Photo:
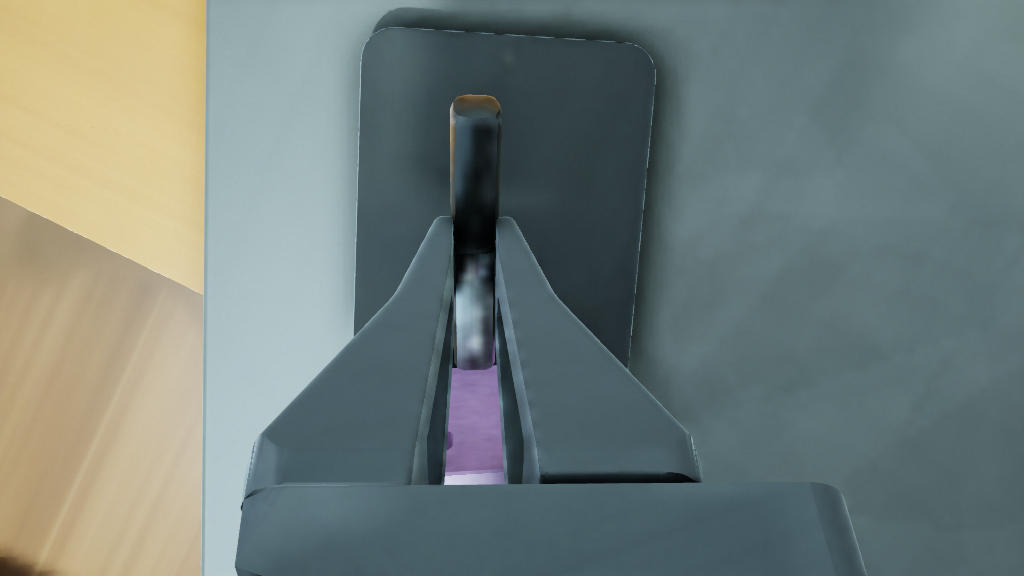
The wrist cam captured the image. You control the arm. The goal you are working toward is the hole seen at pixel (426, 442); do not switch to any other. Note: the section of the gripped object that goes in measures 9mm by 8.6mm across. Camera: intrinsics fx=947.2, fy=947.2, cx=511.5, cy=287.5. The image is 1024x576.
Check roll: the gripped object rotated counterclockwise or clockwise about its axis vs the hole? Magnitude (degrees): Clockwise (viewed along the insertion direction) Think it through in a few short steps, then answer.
Across its leading end, its midline runs from (454,357) to (494,356)
Matched to the hole, that would run from (454,357) to (494,357)
So it's rolled about 2° counterclockwise
=> Counterclockwise, 2°
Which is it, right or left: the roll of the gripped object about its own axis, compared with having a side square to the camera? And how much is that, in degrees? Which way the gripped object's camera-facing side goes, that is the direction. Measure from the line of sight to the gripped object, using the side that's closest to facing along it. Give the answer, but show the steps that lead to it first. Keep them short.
Across its leading end, its midline runs from (454,357) to (494,356)
Square to the camera, that would run from (454,357) to (494,357)
So it's rolled about 2° right
=> Right, 2°
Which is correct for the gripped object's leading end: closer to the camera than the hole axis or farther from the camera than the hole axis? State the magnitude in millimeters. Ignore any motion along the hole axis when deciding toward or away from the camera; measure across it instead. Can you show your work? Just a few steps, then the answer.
Leading end at (474,357), hole at (426,442)
Gap along the axis ≈ 19.1 mm
Pushed straight in, it lands at (480,440)
Its miss has a component of 3.7 px closer to the camera
Scale that way ≈ 1.73 px/mm
Offset = 3.7 / 1.73 = 2.1 mm
=> Closer, 2.1 mm
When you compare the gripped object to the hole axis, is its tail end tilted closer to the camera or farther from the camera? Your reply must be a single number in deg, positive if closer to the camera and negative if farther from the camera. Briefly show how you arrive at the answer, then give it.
If it were straight, the gripped object would be seen about 73° from end-on
It's seen about 45° from end-on
Its tail end leans 73 - 45 = 28° closer to the camera, so its leading end points farther from the camera
=> 28
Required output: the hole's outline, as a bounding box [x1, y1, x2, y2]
[398, 431, 453, 453]
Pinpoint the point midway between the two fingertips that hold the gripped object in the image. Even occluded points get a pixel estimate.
(474,239)
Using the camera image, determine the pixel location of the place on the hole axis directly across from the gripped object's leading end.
(419,359)
